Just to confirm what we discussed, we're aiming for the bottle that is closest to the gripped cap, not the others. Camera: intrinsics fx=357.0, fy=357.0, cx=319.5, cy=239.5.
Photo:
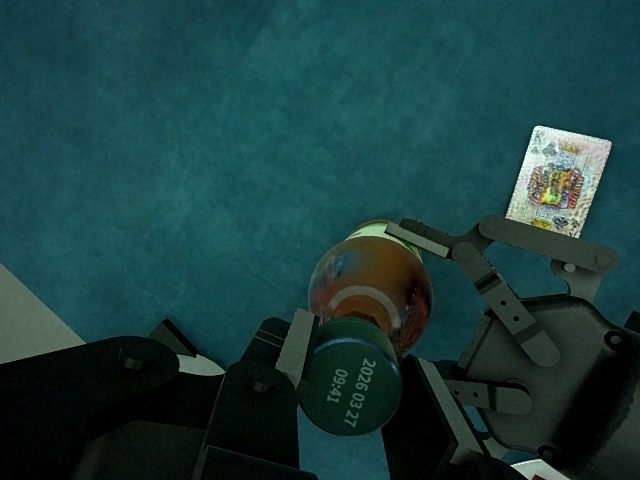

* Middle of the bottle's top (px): [357, 336]
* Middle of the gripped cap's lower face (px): [347, 362]
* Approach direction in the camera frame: [0.21, -0.12, 0.97]
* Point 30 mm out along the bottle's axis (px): [346, 373]
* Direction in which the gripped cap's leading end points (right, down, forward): [0.07, -0.11, 0.99]
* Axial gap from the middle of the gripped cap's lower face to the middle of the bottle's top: 29.6 mm
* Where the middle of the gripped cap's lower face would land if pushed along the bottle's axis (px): [357, 327]

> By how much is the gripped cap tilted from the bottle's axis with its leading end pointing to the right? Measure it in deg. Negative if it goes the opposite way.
-8

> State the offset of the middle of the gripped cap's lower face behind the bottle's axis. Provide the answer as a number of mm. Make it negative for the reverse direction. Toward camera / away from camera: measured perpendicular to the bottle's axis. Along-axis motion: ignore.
-3.4

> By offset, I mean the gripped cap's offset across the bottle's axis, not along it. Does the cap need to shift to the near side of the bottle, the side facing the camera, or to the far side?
far
